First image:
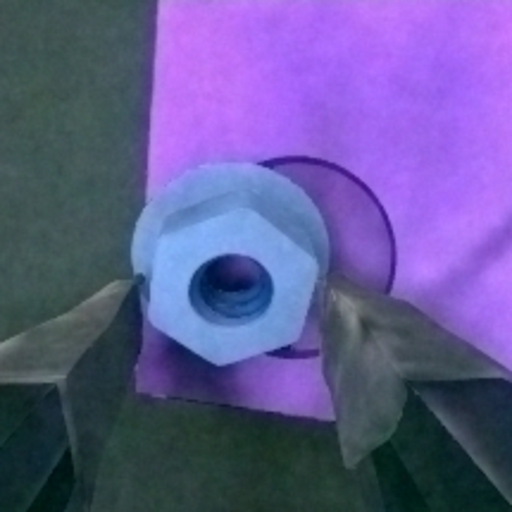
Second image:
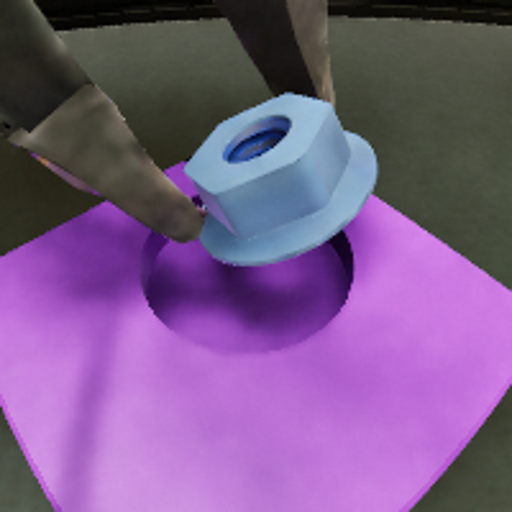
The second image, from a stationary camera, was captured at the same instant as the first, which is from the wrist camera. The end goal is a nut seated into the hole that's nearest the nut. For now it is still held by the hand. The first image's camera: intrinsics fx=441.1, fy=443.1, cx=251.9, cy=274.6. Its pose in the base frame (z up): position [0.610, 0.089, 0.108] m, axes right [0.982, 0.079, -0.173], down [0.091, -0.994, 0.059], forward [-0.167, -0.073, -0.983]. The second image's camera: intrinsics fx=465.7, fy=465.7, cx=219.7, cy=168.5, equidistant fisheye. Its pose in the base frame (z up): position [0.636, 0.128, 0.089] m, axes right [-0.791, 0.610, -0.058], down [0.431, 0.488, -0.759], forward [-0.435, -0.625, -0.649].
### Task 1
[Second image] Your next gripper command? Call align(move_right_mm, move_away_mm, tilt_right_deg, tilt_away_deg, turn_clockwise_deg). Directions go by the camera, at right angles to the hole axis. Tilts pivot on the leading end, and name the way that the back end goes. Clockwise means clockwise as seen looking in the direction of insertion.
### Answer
align(-6.7, -6.9, 25, -8, 0)
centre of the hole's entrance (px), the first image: (291, 258)
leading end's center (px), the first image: (231, 258)
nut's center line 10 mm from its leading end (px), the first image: (231, 286)
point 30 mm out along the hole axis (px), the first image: (270, 264)
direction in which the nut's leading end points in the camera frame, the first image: [-0.04, -0.45, 0.89]
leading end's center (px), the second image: (285, 194)
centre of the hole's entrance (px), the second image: (246, 257)
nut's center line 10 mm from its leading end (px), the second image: (261, 149)
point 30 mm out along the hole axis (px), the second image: (242, 117)
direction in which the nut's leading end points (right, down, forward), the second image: [0.47, 0.76, 0.44]
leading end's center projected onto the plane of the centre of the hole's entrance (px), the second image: (283, 229)
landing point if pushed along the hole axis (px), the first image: (242, 257)
